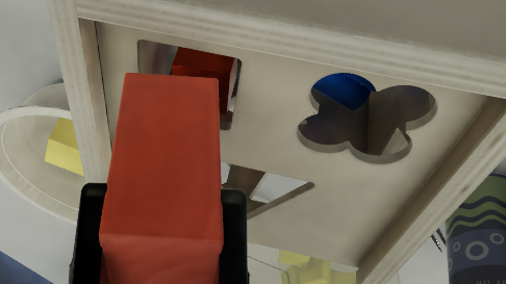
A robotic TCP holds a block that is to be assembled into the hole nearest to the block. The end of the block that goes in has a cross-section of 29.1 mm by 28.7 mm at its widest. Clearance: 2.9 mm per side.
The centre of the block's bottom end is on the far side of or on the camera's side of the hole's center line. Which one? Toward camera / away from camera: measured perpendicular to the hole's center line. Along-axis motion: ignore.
Camera's side
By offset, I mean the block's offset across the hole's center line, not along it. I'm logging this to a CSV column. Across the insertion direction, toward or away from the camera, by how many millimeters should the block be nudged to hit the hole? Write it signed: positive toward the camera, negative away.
-2
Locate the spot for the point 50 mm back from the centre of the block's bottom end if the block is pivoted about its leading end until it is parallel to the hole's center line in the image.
(123, 240)
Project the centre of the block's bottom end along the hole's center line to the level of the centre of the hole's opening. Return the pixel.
(180, 81)
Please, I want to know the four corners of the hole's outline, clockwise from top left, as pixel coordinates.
(136, 38), (243, 58), (230, 131), (140, 112)
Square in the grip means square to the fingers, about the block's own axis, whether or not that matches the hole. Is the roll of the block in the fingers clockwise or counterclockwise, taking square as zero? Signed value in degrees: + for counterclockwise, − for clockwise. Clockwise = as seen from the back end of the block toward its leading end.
-1
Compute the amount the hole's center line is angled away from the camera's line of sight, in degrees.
46 degrees
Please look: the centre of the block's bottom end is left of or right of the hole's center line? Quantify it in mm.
Left, 3 mm
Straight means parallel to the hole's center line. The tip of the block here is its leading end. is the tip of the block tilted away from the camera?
yes
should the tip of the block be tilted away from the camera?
no
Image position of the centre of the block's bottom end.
(170, 109)
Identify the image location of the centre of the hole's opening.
(186, 88)
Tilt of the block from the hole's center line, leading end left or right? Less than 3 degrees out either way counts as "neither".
Left
